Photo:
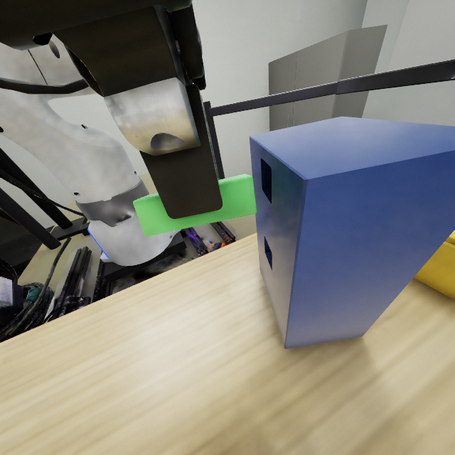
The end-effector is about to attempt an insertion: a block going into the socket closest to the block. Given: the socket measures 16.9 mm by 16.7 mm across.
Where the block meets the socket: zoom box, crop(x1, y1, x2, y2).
crop(130, 100, 310, 280)
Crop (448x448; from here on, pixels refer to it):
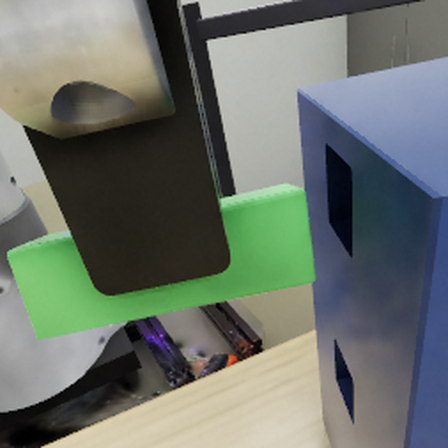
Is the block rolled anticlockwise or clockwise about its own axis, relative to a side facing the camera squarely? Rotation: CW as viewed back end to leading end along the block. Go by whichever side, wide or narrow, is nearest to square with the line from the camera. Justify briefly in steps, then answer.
Across its leading end, its midline runs from (297, 184) to (309, 271)
Square to the camera, that would run from (295, 184) to (310, 272)
So it's rolled about 11° clockwise
Final answer: Clockwise
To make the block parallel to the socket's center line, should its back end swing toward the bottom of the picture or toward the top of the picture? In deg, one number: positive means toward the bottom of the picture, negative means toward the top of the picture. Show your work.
Leading end at (303, 229)
30 mm back along its center line: (139, 263)
If it were straight, that would be at (139, 262)
The difference has a component of 0.9 px toward the bottom of the picture
At about 5.65 px/mm, that's 0.9 / 5.65 = 0.2 mm
Its back end leans asin(0.2 / 30) = 0° that way
Final answer: 0
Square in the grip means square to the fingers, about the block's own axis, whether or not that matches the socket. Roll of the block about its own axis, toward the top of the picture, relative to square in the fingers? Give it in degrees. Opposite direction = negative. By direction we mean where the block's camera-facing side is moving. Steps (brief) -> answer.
Across its leading end, its midline runs from (297, 184) to (309, 271)
Square in the fingers, that would run from (299, 186) to (307, 267)
So it's rolled about 14° toward the top of the picture
Final answer: 14
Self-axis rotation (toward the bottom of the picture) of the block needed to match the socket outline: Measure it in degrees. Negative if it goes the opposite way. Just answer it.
16
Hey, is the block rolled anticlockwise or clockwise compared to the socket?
Anticlockwise
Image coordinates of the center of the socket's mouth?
(338, 199)
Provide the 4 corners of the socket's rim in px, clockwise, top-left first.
(324, 141), (352, 168), (352, 260), (328, 221)
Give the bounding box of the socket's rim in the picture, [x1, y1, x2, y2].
[324, 141, 352, 260]
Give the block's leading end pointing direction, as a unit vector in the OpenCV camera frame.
[0.98, -0.19, -0.03]
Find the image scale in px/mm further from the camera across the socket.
1.4
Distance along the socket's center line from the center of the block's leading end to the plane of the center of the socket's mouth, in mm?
8.0 mm
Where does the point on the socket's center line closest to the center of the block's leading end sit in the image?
(296, 207)
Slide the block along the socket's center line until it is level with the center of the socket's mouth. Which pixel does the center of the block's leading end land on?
(347, 220)
